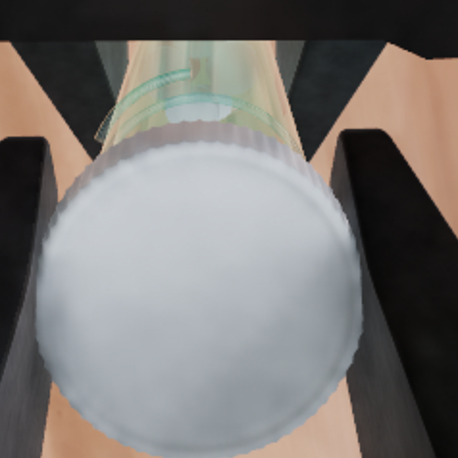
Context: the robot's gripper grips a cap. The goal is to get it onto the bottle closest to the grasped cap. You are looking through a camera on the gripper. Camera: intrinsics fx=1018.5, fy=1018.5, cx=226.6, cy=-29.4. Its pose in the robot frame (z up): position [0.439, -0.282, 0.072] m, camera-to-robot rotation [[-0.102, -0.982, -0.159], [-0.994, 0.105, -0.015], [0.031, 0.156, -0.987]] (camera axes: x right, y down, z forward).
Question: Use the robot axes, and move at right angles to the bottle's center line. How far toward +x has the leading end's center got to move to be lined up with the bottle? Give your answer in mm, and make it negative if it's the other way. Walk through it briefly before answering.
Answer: Move to the right ≈ 0.4 mm, along [-0.09, -1.00, 0.00]
Move further from the camera ≈ 1.5 mm, along [-1.00, 0.09, 0.00]
x: 0.4 × -0.09 + 1.5 × -1.0 = -1.5 mm
=> -1.5
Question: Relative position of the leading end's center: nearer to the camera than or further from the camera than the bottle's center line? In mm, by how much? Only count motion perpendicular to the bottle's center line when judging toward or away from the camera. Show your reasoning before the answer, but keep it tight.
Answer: Leading end at [198, 271], bottle at [202, 201]
Gap along the axis ≈ 19.4 mm
Pushed straight on, it lands at [197, 187]
Its miss has a component of 14.3 px nearer to the camera
Scale that way ≈ 9.27 px/mm
Offset = 14.3 / 9.27 = 1.5 mm
=> 1.5 mm nearer
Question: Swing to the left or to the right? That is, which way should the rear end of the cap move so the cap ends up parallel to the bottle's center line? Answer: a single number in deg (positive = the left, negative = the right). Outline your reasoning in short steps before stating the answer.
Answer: Leading end at [198, 271]
10 mm back along its center line: [201, 326]
If it were straight, that would be at [199, 332]
The difference has a component of 2.0 px to the right
At about 13.5 px/mm, that's 2.0 / 13.5 = 0.1 mm
Its rear end leans asin(0.1 / 10) = 1° that way, so its leading end points to the left
=> 1
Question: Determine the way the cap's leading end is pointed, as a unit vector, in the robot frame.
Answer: [-0.05, 0.02, -1.00]
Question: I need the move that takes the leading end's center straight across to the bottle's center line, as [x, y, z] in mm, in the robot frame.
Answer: [-1.6, -0.3, 0.0]
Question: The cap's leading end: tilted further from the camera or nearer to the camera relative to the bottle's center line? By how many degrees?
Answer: 3 degrees further
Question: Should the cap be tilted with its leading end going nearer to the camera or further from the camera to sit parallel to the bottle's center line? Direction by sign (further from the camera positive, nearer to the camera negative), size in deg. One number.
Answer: -3
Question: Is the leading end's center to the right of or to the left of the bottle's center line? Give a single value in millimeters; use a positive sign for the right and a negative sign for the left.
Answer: -0.4
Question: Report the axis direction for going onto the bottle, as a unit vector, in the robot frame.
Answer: [0.00, 0.00, -1.00]
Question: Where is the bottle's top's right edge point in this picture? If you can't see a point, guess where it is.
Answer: [313, 198]
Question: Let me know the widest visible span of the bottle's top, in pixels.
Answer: 222
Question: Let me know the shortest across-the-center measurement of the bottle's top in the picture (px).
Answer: 208
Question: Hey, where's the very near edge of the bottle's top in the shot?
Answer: [200, 92]
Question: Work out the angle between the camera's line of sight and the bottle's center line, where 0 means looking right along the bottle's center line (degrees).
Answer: 22
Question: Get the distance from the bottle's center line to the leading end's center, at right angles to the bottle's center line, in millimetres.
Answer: 1.6
